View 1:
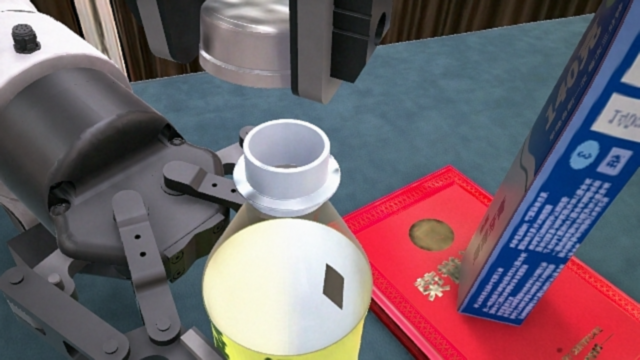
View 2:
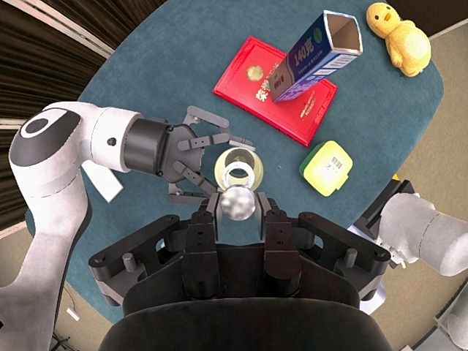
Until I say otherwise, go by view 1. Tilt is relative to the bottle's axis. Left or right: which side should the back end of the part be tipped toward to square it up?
Left
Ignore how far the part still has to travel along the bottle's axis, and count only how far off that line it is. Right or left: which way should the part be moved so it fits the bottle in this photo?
right
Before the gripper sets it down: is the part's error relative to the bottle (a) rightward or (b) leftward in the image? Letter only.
b
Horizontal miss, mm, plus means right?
-5.8 mm
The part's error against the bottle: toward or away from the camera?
Toward
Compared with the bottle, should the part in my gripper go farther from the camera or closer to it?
It should go farther from the camera.
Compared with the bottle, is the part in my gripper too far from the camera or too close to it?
It's too close to the camera.
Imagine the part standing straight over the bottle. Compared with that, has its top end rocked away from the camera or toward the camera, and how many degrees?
Away from the camera, 8 degrees.
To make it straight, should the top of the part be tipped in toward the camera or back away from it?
It should be tipped 8 degrees in toward the camera.
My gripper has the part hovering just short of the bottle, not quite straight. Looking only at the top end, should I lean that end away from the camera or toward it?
Toward the camera.
